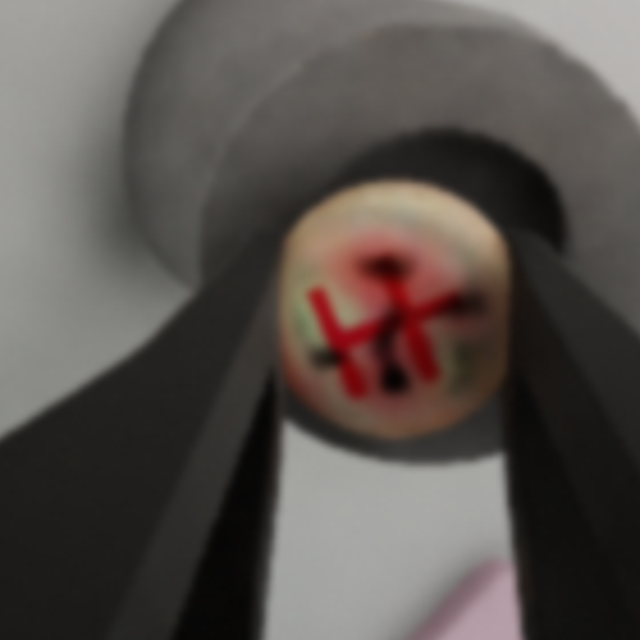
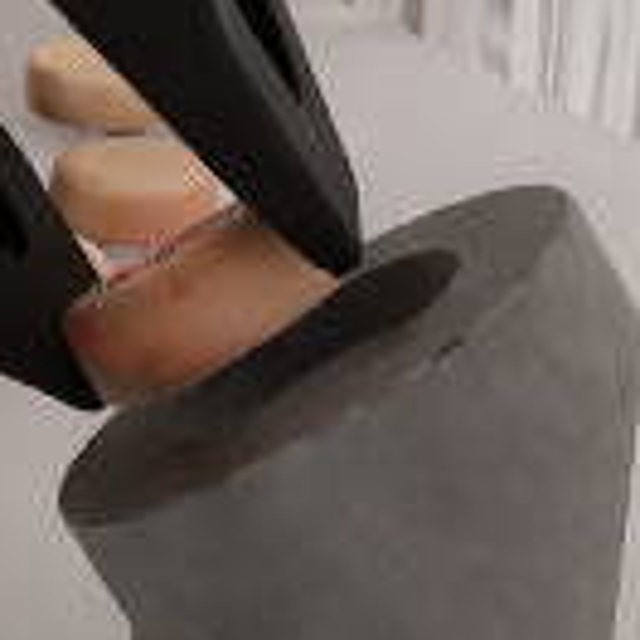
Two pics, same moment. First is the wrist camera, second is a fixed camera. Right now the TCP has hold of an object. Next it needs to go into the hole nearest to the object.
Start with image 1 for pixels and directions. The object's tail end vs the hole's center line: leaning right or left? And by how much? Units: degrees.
0°
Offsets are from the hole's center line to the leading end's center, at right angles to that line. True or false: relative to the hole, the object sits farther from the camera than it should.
True
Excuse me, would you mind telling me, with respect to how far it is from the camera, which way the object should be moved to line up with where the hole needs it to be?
Nearer the camera
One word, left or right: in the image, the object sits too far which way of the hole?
left
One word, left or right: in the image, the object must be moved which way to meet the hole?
right
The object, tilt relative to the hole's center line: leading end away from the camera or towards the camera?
away
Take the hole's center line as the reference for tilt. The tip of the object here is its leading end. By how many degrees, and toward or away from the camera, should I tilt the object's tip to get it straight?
6 degrees, toward the camera.
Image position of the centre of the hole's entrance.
(438, 261)
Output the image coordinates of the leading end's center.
(393, 295)
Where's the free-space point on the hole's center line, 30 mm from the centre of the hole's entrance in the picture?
(463, 384)
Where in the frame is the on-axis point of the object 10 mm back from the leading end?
(394, 324)
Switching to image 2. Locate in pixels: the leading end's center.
(238, 339)
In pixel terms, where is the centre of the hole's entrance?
(312, 342)
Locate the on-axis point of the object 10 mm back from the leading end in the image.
(181, 244)
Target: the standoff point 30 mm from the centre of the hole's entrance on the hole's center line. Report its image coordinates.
(143, 60)
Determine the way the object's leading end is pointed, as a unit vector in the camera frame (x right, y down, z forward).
[0.50, 0.86, 0.12]
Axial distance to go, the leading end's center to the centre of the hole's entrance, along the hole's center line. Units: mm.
4 mm
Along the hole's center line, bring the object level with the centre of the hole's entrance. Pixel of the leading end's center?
(260, 376)
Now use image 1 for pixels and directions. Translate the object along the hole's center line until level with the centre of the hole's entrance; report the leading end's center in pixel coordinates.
(391, 281)
